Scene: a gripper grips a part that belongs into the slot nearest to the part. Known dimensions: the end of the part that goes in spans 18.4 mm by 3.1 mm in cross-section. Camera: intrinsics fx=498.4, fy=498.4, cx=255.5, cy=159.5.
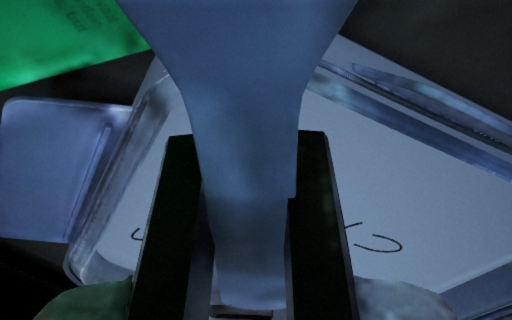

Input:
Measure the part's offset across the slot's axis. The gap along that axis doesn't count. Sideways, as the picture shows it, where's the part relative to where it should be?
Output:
Too far right
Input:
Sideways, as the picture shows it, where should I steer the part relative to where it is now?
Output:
Further left
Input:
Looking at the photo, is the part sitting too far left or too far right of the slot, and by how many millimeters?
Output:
Too far right, 5 mm
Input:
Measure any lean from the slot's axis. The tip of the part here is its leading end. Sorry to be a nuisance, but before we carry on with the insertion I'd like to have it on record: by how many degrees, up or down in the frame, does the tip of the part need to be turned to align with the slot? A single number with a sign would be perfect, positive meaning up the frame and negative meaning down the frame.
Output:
+5°
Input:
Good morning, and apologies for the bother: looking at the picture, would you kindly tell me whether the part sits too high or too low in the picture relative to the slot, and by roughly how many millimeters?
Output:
Too high, by 1 mm
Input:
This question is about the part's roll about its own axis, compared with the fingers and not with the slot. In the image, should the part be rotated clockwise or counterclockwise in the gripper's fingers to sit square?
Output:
counterclockwise
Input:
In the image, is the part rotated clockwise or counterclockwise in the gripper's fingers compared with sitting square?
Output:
clockwise
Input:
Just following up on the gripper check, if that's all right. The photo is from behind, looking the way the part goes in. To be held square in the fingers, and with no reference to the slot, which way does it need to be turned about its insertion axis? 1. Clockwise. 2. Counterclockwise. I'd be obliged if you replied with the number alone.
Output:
2
